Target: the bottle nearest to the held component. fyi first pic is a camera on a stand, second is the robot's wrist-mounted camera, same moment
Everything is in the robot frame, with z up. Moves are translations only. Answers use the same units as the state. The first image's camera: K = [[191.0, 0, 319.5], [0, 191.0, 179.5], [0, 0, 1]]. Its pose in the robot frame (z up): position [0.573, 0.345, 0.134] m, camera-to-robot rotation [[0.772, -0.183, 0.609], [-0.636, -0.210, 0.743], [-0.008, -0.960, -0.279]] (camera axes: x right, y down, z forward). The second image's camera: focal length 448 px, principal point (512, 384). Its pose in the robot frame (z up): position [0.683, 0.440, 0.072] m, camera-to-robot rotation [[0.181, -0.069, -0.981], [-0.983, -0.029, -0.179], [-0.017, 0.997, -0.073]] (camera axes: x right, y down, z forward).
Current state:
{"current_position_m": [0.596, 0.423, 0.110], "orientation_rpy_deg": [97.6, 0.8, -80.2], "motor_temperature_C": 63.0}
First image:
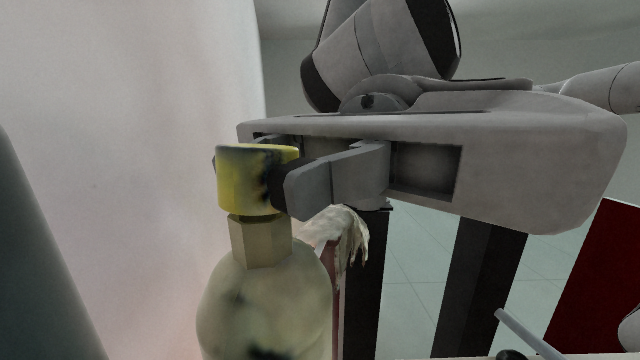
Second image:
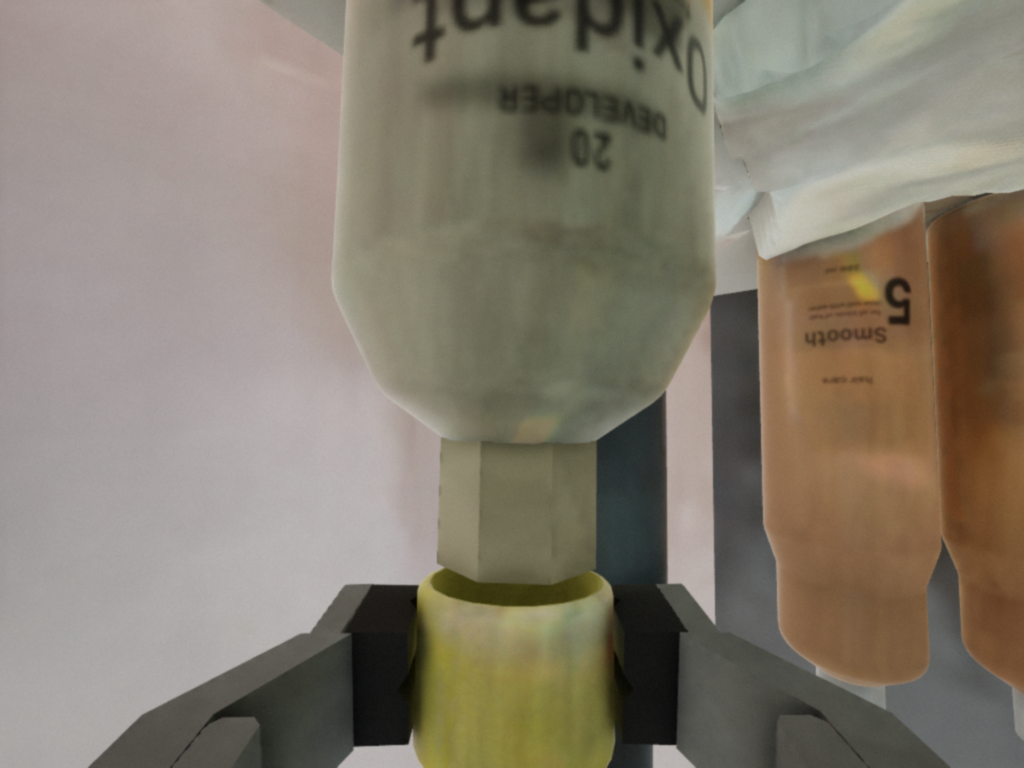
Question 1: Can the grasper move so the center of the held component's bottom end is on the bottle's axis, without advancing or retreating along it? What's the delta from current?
[0.000, 0.000, 0.000]

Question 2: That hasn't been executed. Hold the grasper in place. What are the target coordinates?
[0.596, 0.423, 0.110]
